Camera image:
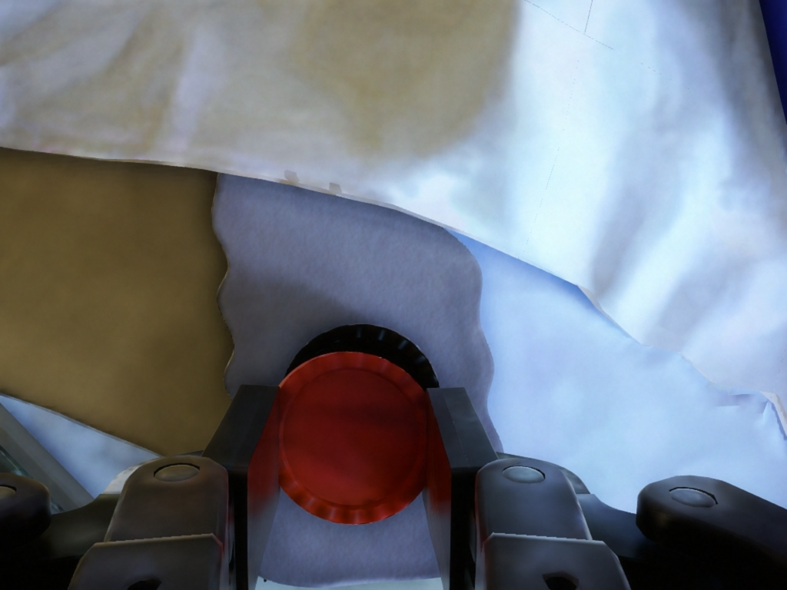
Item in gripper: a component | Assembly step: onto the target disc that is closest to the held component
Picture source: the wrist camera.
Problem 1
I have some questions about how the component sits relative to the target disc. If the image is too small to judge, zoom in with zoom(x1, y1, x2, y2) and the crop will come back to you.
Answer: zoom(190, 230, 550, 590)
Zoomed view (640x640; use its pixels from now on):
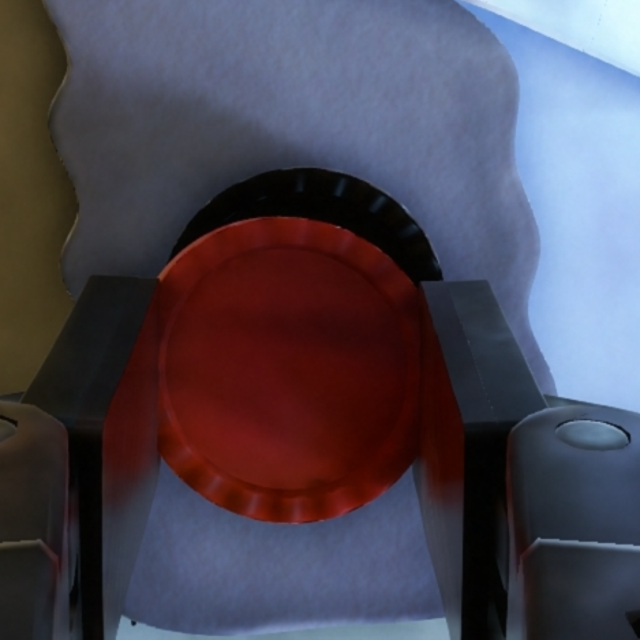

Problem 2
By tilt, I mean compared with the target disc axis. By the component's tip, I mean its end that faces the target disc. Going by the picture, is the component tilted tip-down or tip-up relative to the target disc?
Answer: tip-down

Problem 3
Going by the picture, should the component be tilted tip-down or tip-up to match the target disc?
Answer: tip-up

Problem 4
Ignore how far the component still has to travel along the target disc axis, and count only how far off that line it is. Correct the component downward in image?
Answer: No

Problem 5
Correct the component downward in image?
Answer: No

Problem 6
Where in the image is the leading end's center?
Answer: (281, 362)

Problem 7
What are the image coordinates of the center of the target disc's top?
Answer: (304, 310)

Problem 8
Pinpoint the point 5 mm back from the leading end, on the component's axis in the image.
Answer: (281, 370)

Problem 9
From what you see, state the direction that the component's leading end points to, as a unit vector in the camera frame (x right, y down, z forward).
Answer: [-0.05, 0.04, 1.00]

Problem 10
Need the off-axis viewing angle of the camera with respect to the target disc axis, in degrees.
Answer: 11.5°

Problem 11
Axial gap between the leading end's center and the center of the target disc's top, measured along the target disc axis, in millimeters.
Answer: Hard to tell from nearly end-on: about 0 to 10 mm. A look from the side would help.

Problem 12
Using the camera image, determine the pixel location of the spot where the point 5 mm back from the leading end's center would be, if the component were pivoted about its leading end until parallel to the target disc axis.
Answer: (280, 374)

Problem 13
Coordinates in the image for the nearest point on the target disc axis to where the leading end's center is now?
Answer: (304, 317)

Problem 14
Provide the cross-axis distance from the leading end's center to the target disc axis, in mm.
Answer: 5.4 mm
